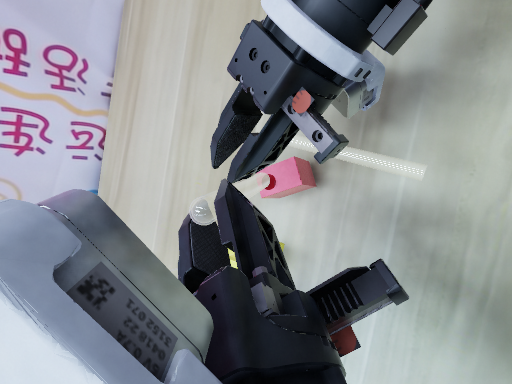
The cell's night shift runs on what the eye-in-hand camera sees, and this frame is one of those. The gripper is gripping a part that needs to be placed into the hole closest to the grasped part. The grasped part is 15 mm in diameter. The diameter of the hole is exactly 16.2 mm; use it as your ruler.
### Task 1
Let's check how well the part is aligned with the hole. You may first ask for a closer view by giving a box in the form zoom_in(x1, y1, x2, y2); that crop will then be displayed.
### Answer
zoom_in(190, 130, 290, 230)
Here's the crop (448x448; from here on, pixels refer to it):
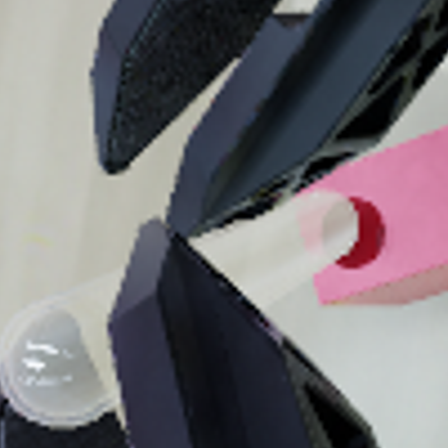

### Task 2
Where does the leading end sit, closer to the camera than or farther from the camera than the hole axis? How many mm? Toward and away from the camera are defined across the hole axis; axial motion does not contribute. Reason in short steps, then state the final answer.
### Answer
Leading end at (324, 225), hole at (352, 233)
Gap along the axis ≈ 18.2 mm
Pushed straight in, it lands at (361, 230)
Its miss has a component of 8.9 px closer to the camera
Scale that way ≈ 3.98 px/mm
Offset = 8.9 / 3.98 = 2.2 mm
=> 2.2 mm closer

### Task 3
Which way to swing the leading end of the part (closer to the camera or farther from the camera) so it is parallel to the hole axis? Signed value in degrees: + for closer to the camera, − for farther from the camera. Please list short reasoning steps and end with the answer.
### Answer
Leading end at (324, 225)
50 mm back along its center line: (269, 253)
If it were straight, that would be at (193, 209)
The difference has a component of 73.1 px closer to the camera
At about 4.81 px/mm, that's 73.1 / 4.81 = 15.2 mm
Its rear end leans asin(15.2 / 50) = 18° that way, so its leading end points farther from the camera
=> 18

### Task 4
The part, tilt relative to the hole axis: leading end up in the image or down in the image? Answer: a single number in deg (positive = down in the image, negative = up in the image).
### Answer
-7
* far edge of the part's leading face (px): (289, 222)
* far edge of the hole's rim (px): (320, 229)
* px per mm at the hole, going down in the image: 4.4
